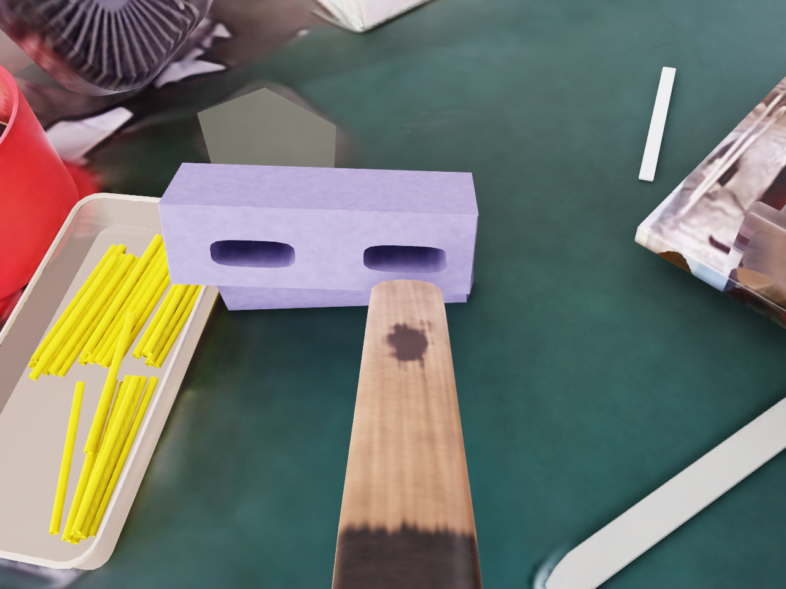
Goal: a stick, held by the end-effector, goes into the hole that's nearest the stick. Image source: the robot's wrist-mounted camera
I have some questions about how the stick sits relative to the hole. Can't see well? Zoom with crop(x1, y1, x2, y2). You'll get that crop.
crop(190, 200, 520, 530)
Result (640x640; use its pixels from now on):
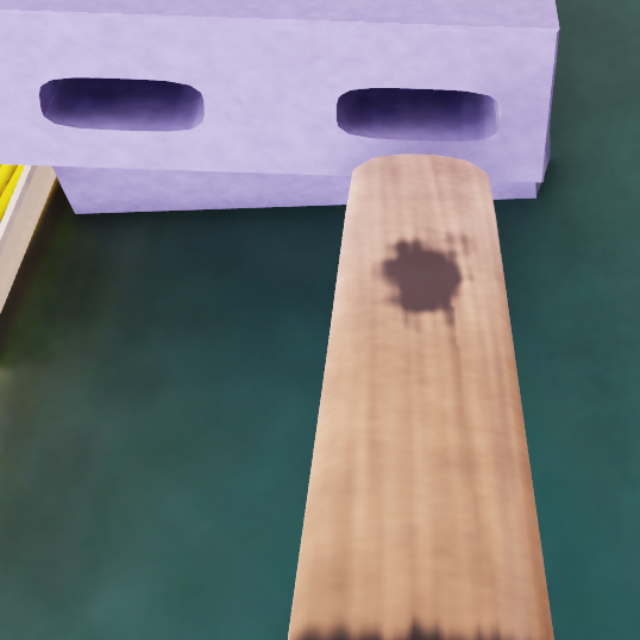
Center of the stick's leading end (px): (420, 159)
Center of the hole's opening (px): (418, 114)
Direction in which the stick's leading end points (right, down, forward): [0.02, -0.48, 0.88]
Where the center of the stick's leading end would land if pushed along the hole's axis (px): (420, 136)
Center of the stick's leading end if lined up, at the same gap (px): (418, 137)
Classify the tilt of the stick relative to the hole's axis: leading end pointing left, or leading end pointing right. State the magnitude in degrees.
0 degrees
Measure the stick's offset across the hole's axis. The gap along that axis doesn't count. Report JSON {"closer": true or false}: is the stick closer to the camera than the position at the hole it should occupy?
{"closer": false}
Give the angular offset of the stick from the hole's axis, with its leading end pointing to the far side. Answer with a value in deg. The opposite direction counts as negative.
5
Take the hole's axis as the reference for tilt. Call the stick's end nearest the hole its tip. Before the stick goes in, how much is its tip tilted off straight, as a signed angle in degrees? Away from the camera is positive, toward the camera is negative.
+5°
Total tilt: 5 degrees
